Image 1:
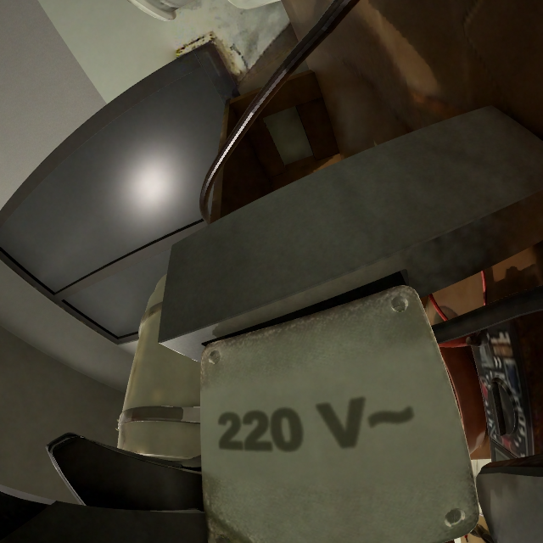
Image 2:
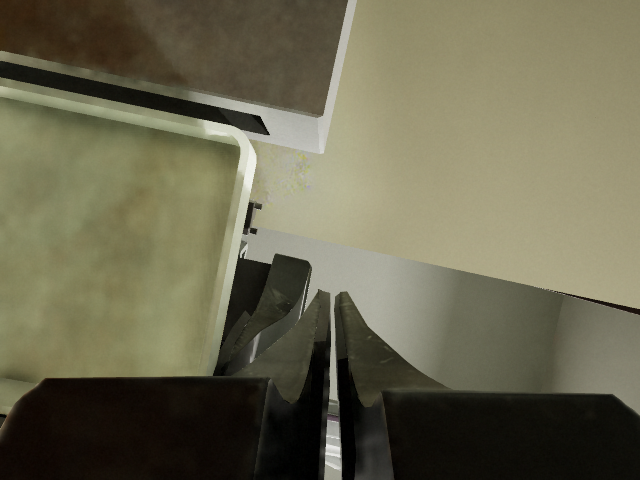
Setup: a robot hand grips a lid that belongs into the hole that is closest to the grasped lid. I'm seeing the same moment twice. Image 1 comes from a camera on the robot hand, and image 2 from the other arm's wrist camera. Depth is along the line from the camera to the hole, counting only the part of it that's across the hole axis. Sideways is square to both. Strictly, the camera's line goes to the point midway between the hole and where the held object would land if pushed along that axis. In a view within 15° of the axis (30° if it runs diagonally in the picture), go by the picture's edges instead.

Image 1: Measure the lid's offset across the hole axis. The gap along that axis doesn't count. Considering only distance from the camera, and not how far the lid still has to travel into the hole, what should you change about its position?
Move it farther from the camera
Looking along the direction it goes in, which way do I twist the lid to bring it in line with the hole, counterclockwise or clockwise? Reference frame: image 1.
Twist it 3.4° counterclockwise.
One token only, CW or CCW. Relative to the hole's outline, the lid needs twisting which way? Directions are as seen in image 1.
CCW
